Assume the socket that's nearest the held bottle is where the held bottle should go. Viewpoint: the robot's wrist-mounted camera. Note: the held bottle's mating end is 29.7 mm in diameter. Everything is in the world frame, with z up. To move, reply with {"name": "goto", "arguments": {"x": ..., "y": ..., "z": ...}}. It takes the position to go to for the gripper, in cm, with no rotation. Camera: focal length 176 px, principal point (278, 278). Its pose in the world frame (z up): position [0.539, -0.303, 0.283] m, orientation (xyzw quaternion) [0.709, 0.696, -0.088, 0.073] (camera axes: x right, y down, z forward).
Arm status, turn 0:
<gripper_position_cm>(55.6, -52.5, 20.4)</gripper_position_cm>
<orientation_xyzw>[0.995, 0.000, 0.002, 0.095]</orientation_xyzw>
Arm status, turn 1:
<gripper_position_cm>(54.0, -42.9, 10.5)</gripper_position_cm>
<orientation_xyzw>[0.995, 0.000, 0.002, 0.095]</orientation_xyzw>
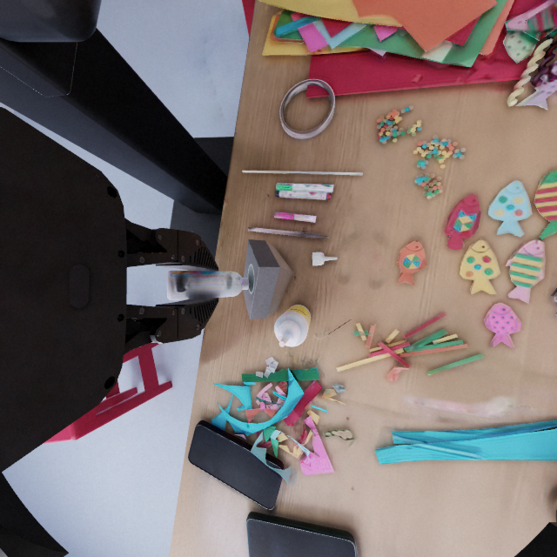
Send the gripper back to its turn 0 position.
{"name": "goto", "arguments": {"x": 55.6, "y": -52.5, "z": 20.4}}
